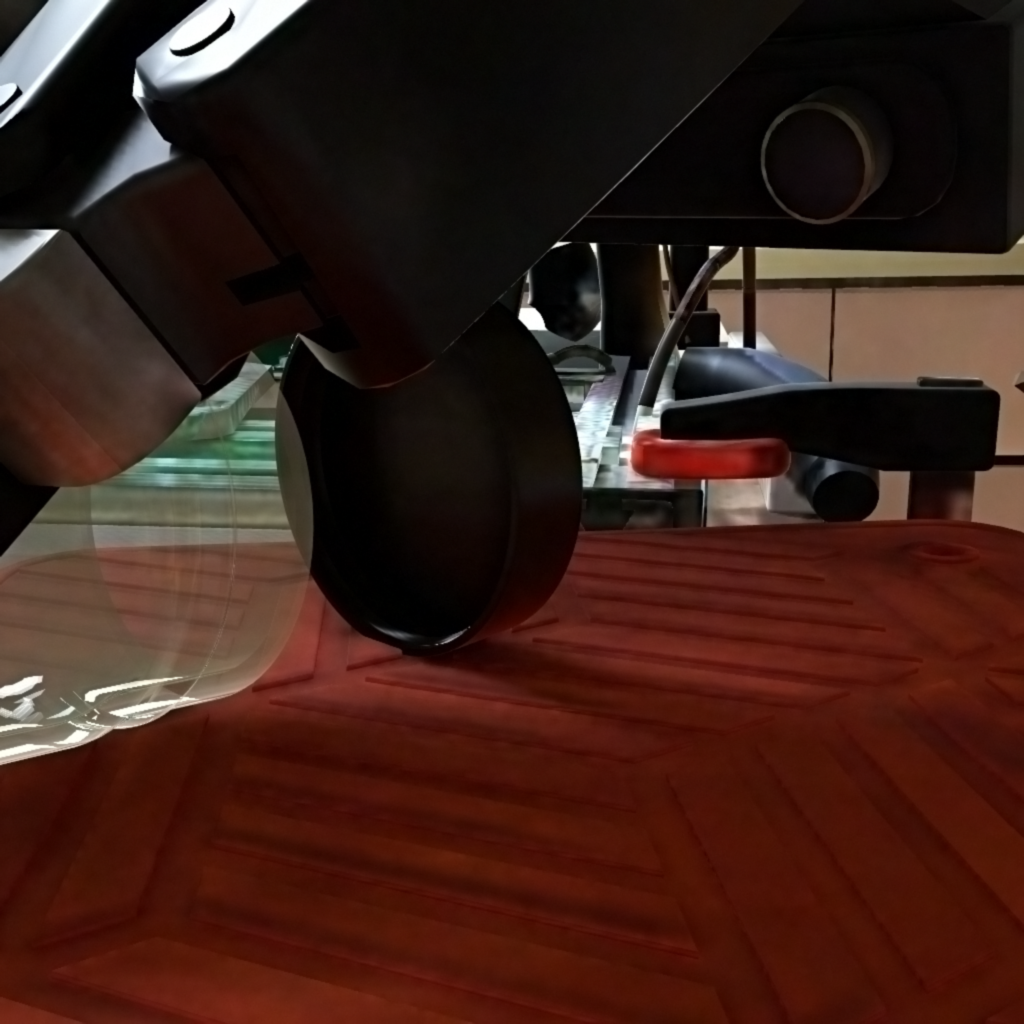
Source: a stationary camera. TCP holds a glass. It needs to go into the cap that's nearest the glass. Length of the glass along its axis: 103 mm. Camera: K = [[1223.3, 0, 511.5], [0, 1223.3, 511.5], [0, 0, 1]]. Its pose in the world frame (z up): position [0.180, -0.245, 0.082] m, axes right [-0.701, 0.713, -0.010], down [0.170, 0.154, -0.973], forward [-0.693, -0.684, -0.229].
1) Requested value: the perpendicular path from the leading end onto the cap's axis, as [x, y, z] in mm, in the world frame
[0.0, 0.0, -0.5]
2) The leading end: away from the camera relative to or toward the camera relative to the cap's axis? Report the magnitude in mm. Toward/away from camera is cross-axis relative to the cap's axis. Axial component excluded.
0 mm
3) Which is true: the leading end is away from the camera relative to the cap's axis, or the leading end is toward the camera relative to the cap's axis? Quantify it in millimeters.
0 mm
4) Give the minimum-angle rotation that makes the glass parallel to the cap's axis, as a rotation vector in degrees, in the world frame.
[0, 8, -6]
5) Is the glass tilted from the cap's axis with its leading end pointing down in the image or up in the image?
Down
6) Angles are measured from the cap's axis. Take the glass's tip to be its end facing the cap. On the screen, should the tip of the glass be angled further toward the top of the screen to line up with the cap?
Yes
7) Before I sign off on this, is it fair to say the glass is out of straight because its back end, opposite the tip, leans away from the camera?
No
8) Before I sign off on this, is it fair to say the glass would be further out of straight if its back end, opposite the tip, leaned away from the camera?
No
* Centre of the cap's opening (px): (383, 474)
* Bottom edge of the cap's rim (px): (420, 650)
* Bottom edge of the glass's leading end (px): (209, 700)
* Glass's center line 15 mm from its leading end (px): (69, 519)
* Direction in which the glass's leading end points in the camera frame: [0.62, -0.06, 0.78]
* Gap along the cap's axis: 30 mm
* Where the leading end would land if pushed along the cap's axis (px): (383, 471)
